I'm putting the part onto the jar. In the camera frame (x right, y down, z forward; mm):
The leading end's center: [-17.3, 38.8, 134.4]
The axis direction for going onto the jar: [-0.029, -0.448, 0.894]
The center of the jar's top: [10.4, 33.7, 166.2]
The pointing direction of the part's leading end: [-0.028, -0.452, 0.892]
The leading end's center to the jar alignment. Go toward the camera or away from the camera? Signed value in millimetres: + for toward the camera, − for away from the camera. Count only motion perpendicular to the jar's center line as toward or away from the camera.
-9.6

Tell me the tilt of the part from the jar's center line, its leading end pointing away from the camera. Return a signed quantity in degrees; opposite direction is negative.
-0.2

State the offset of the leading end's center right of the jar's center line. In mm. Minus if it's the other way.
-28.5
